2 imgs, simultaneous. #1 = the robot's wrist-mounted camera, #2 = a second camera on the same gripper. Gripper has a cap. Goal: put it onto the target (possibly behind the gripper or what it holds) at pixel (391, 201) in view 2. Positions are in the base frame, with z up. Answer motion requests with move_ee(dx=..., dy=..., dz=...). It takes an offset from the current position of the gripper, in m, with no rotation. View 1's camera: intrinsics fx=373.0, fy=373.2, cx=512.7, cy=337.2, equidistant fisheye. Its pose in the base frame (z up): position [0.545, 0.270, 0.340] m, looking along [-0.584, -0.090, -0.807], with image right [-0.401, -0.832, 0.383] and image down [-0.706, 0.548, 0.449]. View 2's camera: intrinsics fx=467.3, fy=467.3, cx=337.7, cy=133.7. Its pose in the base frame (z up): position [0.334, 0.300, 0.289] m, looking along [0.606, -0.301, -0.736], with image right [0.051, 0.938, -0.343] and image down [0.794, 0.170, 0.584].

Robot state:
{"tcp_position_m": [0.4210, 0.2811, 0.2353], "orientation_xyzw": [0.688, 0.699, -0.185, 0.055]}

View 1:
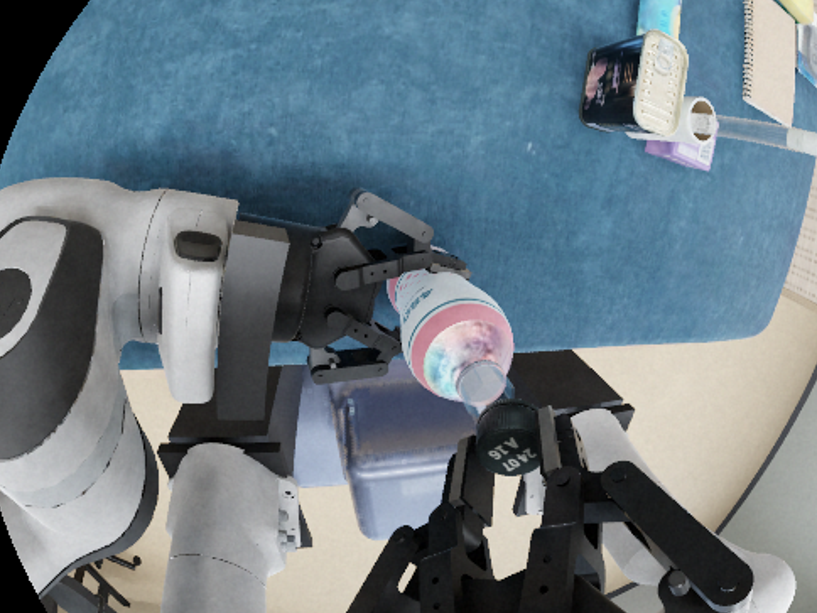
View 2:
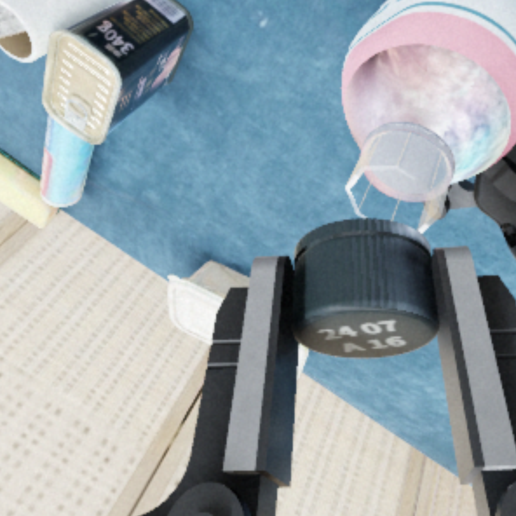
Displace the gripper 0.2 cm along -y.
move_ee(dx=0.0000, dy=-0.0020, dz=0.0000)
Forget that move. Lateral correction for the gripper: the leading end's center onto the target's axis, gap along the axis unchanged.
move_ee(dx=0.0014, dy=0.0019, dz=0.0000)
